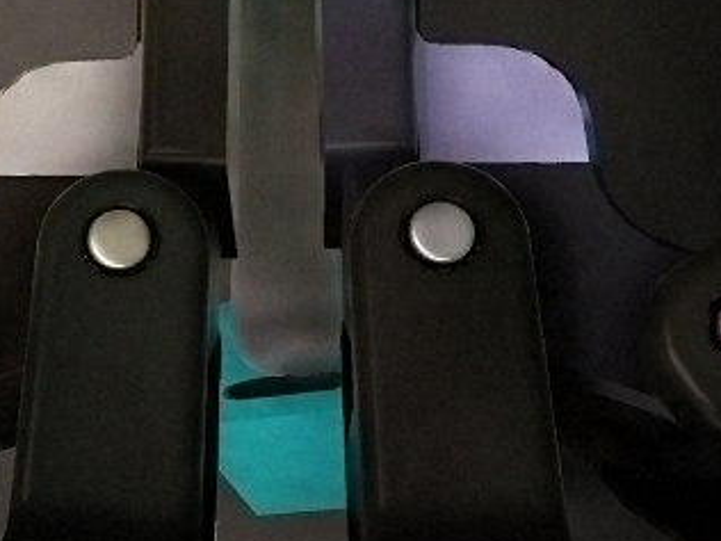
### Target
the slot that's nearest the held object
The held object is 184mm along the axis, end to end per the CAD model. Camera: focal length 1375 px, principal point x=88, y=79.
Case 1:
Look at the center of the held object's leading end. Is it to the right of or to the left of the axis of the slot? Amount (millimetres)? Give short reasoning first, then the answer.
Leading end at x=290, y=372, slot at x=284, y=384
Gap along the axis ≈ 3.2 mm
Pushed straight in, it lands at x=297, y=382
Its miss has a component of 13.1 px to the right
Scale that way ≈ 7.04 px/mm
Offset = 13.1 / 7.04 = 1.9 mm
Final answer: 1.9 mm right
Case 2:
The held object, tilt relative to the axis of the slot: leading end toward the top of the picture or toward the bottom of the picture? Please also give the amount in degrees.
3 degrees down
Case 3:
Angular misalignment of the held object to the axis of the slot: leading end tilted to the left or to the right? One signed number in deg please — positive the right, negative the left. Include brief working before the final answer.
Leading end at x=290, y=372
50 mm back along its center line: x=278, y=138
If it were straight, that would be at x=162, y=178
The difference has a component of 114.8 px to the right
At about 8.77 px/mm, that's 114.8 / 8.77 = 13.1 mm
Its back end leans asin(13.1 / 50) = 15° that way, so its leading end points to the left
Final answer: -15
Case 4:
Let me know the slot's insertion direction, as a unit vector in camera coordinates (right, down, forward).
[0.39, 0.58, 0.71]
